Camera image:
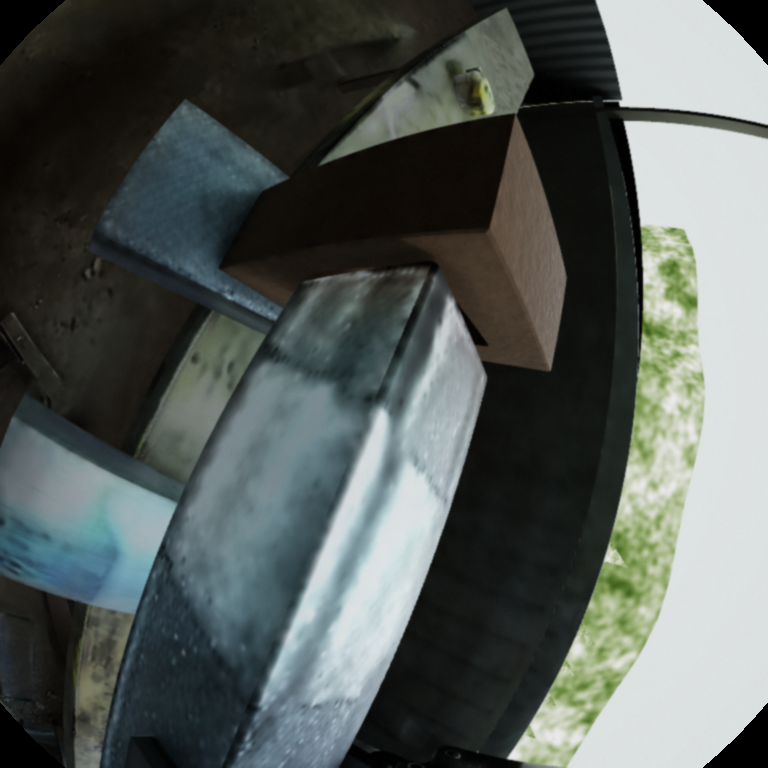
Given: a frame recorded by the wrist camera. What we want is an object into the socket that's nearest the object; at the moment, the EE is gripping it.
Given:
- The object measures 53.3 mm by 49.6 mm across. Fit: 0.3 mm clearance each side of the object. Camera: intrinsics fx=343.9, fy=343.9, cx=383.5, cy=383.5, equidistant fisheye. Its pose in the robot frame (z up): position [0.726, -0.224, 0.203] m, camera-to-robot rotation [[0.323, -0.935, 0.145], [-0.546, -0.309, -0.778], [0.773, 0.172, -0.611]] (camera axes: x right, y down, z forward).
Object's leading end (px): [396, 331]
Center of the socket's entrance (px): [402, 309]
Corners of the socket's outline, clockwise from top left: [306, 272], [427, 264], [490, 346], [387, 334]
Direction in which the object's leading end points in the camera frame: [0.35, -0.84, 0.41]
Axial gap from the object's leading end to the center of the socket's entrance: 11.4 mm
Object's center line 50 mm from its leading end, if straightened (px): [345, 479]
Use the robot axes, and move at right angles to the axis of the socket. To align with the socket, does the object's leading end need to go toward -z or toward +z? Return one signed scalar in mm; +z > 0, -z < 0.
-6.1
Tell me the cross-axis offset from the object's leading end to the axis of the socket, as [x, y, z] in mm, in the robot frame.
[0.0, -6.2, -6.1]
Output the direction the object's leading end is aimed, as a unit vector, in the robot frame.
[0.96, -0.25, -0.13]
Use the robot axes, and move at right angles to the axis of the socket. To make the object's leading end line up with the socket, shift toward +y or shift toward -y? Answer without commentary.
-y
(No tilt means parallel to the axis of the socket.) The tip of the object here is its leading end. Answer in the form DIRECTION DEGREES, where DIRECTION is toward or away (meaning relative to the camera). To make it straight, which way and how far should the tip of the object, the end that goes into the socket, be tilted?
toward 16.0
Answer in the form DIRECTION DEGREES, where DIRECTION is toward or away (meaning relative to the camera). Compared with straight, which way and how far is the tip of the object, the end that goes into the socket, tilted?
away 16.0
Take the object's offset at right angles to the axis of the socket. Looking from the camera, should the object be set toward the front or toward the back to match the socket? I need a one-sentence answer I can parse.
It should be set toward the back.
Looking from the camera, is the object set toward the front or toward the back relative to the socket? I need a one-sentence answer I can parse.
It is set toward the front.
